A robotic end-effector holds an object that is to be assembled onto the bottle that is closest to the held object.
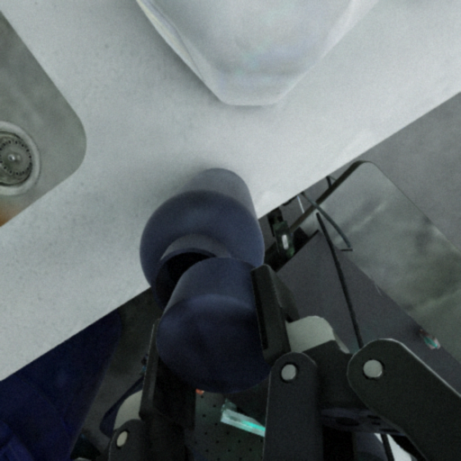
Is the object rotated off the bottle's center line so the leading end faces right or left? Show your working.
Leading end at (225, 301)
20 mm back along its center line: (219, 334)
If it were straight, that would be at (223, 328)
The difference has a component of 3.4 px left
At about 2.81 px/mm, that's 3.4 / 2.81 = 1.2 mm
Its tail end leans asin(1.2 / 20) = 3° that way, so its leading end points right
Answer: Right

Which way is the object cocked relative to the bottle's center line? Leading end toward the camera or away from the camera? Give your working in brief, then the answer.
If it were straight, the object would be seen about 28° from end-on
It's seen about 35° from end-on
Its tail end leans 35 - 28 = 7° away from the camera, so its leading end points toward the camera
Answer: Toward
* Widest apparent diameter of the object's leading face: 102 px
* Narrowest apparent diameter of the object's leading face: 85 px
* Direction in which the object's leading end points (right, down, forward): [0.10, -0.38, 0.92]
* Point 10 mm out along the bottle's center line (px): (189, 297)
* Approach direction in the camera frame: [0.01, -0.26, 0.96]
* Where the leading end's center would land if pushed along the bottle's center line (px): (226, 291)
